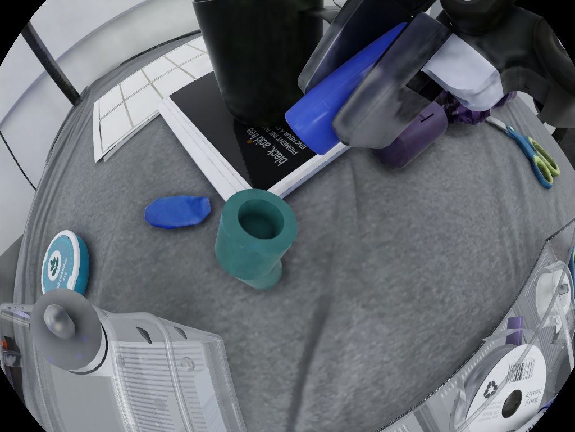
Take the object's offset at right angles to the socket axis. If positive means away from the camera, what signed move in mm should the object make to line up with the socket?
-8.2 mm

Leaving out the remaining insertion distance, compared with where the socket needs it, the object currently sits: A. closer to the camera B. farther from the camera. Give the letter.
B

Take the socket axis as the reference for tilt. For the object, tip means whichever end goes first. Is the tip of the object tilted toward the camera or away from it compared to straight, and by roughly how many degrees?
Toward the camera, 13°

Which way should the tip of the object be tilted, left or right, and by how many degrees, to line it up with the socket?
Right, 21 degrees
